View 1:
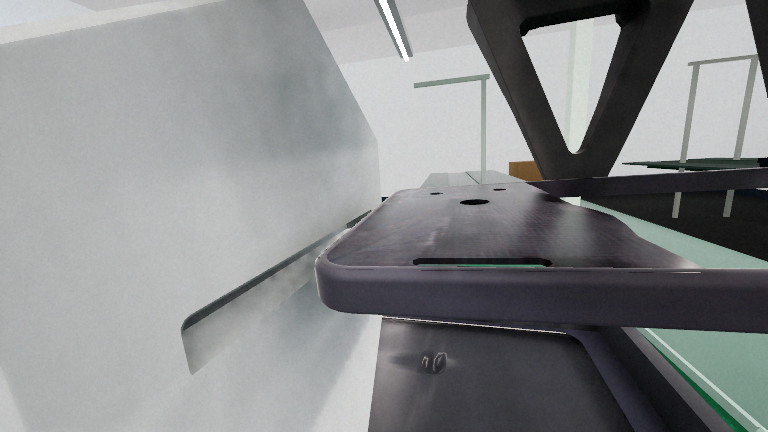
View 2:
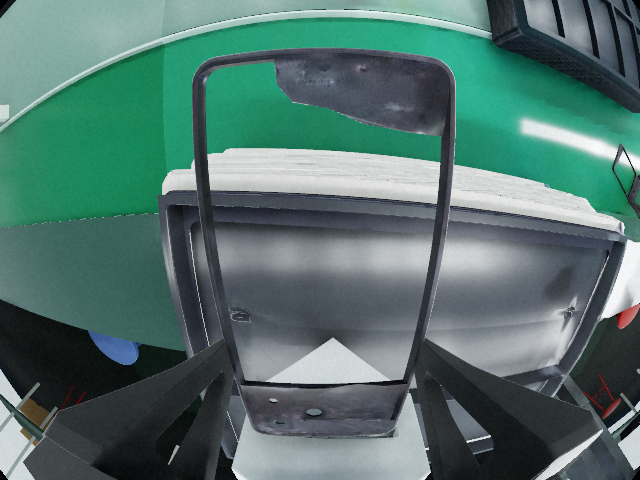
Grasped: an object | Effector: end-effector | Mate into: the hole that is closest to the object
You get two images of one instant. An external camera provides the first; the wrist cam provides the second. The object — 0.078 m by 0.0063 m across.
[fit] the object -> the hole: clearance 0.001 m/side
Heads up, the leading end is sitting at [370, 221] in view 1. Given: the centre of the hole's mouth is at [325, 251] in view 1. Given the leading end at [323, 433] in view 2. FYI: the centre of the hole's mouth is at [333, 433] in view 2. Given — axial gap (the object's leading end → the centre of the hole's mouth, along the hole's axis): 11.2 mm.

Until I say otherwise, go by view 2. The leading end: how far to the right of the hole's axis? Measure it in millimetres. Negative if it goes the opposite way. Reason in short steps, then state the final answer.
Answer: Leading end at [323, 433], hole at [333, 433]
Gap along the axis ≈ 11.2 mm
Pushed straight in, it lands at [322, 442]
Its miss has a component of 9.2 px to the left
Scale that way ≈ 1.7 px/mm
Offset = 9.2 / 1.7 = 5.4 mm
Answer: -5.4
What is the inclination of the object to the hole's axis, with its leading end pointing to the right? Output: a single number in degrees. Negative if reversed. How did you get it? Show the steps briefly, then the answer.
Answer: Leading end at [323, 433]
50 mm back along its center line: [324, 379]
If it were straight, that would be at [330, 377]
The difference has a component of 5.8 px to the left
At about 2.32 px/mm, that's 5.8 / 2.32 = 2.5 mm
Its rear end leans asin(2.5 / 50) = 3° that way, so its leading end points to the right
Answer: 3
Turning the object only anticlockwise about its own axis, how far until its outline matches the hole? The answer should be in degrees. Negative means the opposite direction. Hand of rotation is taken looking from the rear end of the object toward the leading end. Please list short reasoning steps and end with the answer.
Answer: Across its leading end, its midline runs from [260, 430] to [386, 430]
Matched to the hole, that would run from [260, 429] to [387, 431]
So it's rolled about 2° anticlockwise
Answer: -2
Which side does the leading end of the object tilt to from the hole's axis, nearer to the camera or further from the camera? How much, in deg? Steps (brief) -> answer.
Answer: If it were straight, the object would be seen about 30° from end-on
It's seen about 29° from end-on
Its rear end leans 30 - 29 = 1° nearer to the camera, so its leading end points further from the camera
Answer: further, 1°
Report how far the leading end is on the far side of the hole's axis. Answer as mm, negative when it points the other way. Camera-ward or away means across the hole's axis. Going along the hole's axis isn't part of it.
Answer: -7.5
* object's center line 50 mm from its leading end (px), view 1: [580, 214]
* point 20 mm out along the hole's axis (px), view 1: [398, 253]
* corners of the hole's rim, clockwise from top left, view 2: [268, 422], [397, 426], [399, 437], [265, 433]
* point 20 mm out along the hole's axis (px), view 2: [336, 416]
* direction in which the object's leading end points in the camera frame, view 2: [0.01, 0.94, 0.35]
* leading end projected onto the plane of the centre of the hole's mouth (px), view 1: [333, 221]
